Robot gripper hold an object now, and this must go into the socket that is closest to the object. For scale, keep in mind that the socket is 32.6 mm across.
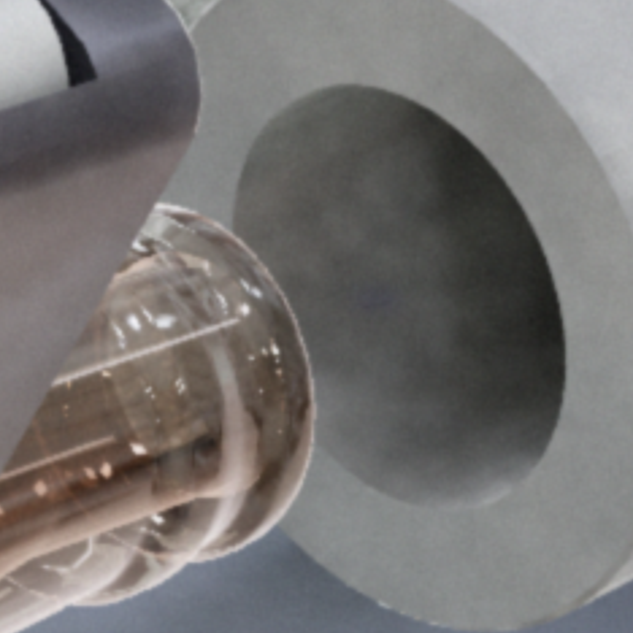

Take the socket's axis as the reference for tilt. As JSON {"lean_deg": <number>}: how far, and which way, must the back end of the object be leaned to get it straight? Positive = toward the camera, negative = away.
{"lean_deg": -3}

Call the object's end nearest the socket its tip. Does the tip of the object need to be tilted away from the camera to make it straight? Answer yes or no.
no

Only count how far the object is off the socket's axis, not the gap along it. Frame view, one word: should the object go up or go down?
down

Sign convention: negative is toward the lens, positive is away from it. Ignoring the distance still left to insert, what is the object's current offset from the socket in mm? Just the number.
3.0

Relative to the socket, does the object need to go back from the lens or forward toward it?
Forward toward the lens, 3.0 mm.

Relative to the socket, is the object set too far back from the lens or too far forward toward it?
Too far back from the lens, 3.0 mm.

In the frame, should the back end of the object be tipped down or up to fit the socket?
down
